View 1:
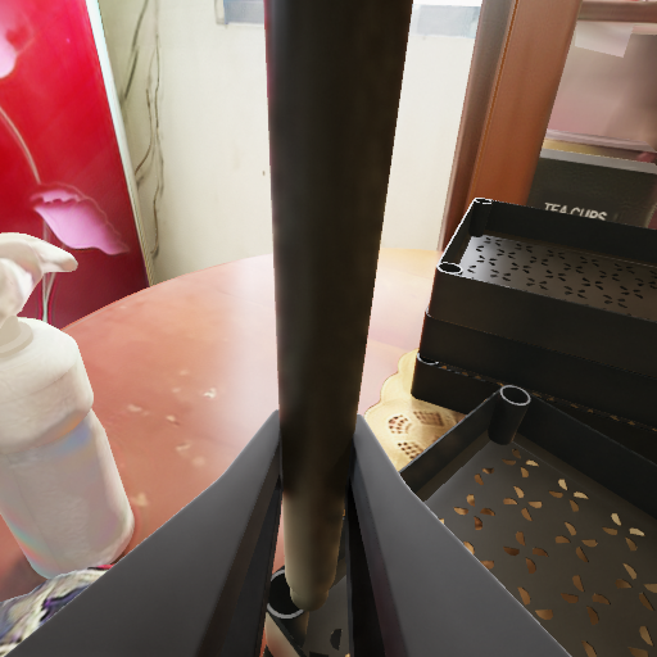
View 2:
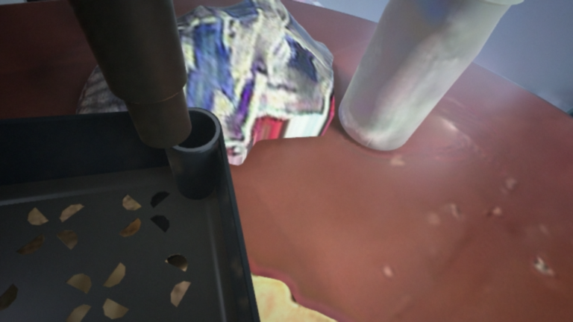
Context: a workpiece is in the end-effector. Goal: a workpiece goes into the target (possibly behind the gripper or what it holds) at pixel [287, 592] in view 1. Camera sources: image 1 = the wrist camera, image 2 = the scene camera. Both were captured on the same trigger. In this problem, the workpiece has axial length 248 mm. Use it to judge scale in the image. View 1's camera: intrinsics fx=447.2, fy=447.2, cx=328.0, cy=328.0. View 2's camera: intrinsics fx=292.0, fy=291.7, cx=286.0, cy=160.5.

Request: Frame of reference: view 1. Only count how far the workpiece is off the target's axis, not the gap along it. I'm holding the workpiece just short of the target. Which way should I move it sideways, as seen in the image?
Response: Left.
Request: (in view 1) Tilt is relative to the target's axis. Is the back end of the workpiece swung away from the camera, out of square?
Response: No
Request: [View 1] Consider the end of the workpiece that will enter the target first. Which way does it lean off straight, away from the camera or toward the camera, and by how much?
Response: Away from the camera, 6°
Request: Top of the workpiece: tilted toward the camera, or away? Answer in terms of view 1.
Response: Toward
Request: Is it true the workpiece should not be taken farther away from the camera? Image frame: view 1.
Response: No
